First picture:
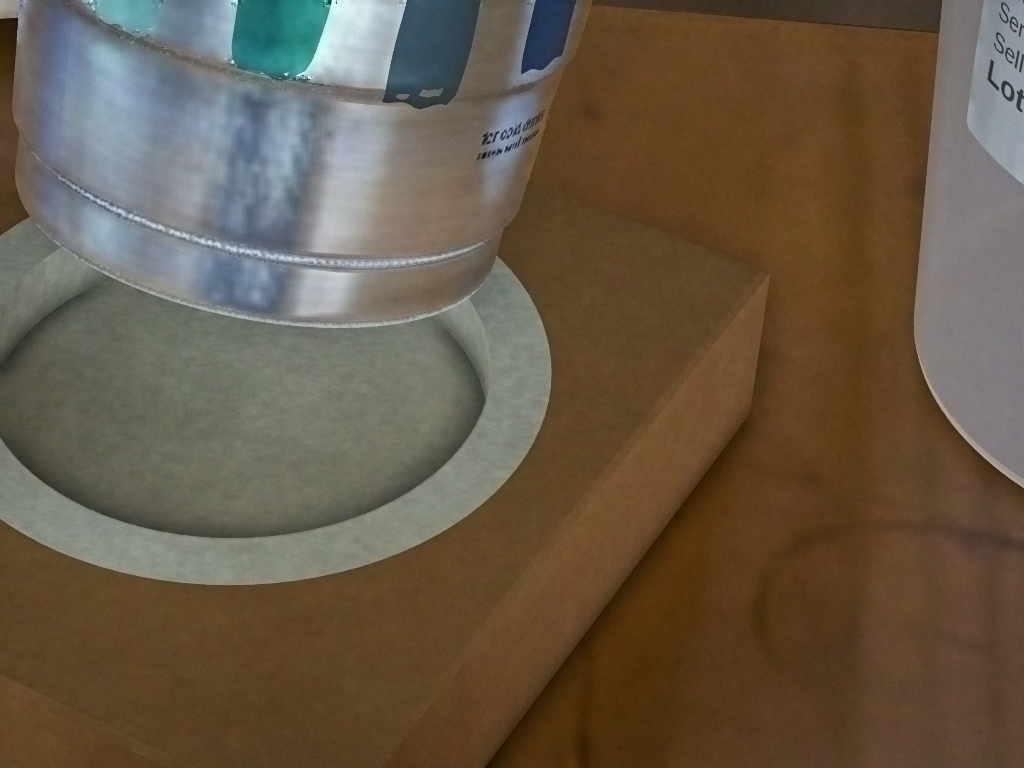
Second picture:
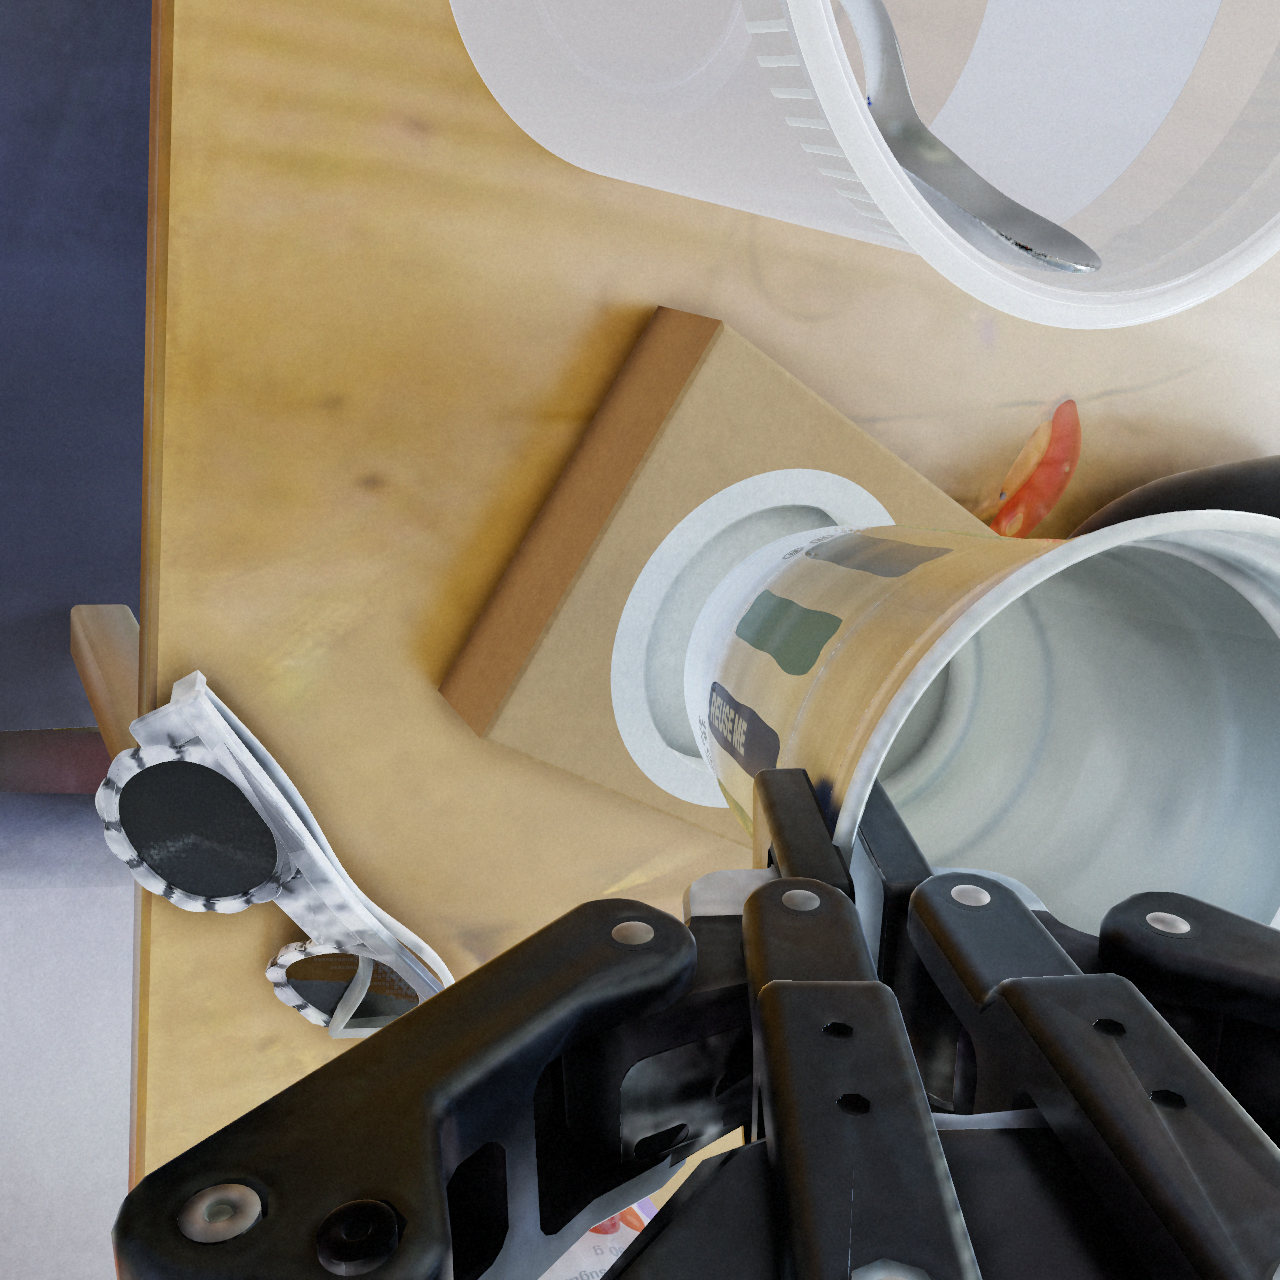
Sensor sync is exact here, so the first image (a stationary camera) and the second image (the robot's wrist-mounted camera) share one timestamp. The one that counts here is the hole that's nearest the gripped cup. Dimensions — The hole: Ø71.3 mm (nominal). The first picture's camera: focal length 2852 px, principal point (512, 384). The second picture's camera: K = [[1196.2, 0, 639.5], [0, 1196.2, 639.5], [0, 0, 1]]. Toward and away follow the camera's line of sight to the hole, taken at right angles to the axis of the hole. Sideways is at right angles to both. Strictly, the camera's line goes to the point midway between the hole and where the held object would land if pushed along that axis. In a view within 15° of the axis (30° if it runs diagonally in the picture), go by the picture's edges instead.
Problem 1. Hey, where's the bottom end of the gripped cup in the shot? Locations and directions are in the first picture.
(256, 219)

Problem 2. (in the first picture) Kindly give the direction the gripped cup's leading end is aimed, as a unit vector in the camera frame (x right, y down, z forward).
[-0.21, 0.88, 0.43]

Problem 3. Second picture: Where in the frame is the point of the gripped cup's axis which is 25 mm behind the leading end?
(864, 697)

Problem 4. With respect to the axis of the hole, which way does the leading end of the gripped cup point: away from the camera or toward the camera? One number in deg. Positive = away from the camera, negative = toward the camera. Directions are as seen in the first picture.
-15

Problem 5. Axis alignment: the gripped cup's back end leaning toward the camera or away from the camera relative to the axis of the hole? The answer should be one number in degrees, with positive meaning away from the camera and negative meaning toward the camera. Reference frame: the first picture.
15

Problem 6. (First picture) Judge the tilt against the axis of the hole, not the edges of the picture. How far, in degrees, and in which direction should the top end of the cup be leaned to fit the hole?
10° to the left

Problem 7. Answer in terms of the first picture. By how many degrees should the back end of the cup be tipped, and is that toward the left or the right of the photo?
10°, toward the left.

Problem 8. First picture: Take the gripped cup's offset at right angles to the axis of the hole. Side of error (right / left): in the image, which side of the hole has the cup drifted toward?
Right

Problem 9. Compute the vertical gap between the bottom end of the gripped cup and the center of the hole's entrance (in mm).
23

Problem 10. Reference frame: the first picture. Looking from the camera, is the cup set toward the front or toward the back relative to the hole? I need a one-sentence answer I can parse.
It is set toward the back.

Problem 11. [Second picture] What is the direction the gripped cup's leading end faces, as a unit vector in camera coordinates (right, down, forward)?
[-0.23, -0.20, 0.95]

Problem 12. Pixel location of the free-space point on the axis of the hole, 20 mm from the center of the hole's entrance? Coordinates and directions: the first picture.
(235, 247)

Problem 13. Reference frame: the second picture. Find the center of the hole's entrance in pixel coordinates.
(771, 645)

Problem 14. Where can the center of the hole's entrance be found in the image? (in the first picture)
(237, 358)

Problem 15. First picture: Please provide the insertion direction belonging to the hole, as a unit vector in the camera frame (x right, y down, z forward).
[-0.05, 0.74, 0.67]

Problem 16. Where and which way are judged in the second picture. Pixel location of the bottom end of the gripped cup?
(820, 670)

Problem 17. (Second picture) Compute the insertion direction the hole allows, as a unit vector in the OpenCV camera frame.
[-0.47, -0.34, 0.81]

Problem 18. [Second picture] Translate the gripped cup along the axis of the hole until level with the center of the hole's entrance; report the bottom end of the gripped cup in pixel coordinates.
(764, 636)

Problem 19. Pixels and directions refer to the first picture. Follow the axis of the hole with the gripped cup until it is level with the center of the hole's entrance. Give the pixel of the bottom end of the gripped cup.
(257, 347)

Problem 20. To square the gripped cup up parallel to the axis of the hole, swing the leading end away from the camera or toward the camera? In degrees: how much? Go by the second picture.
18° toward

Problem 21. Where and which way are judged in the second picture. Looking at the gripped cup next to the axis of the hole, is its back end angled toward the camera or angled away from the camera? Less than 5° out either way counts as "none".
toward
